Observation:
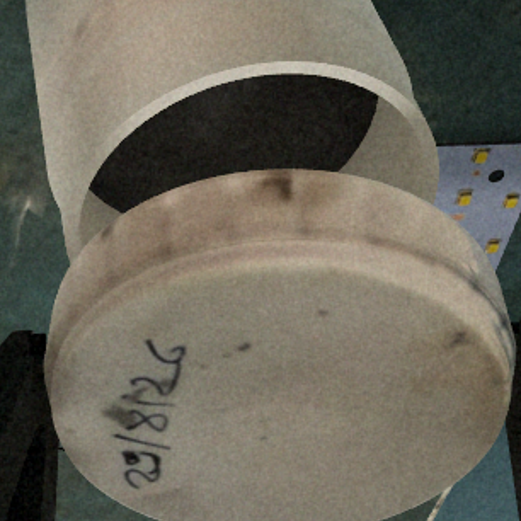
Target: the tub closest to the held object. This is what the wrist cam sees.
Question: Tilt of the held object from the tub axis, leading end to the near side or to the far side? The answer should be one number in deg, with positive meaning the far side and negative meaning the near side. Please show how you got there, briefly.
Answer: If it were straight, the held object would be seen about 53° from end-on
It's seen about 50° from end-on
Its back end leans 53 - 50 = 3° to the near side, so its leading end points to the far side
Answer: +3
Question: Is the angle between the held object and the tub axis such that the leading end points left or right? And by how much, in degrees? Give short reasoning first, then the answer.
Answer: Leading end at (278, 329)
10 mm back along its center line: (281, 387)
If it were straight, that would be at (296, 386)
The difference has a component of 14.3 px left
At about 7.46 px/mm, that's 14.3 / 7.46 = 1.9 mm
Its back end leans asin(1.9 / 10) = 11° that way, so its leading end points right
Answer: 11 degrees right
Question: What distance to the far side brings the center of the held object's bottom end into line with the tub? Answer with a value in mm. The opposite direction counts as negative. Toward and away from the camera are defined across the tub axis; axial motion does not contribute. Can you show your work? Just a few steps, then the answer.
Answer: Leading end at (278, 329), tub at (258, 214)
Gap along the axis ≈ 10.4 mm
Pushed straight on, it lands at (262, 274)
Its miss has a component of 58.7 px to the far side
Scale that way ≈ 4.64 px/mm
Offset = 58.7 / 4.64 = 12.7 mm
Answer: -12.7
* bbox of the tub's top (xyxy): [63, 60, 437, 338]
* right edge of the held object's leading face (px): (500, 292)
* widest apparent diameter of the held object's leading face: 449 px
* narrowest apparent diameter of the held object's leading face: 288 px
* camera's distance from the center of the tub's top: 16.0 cm
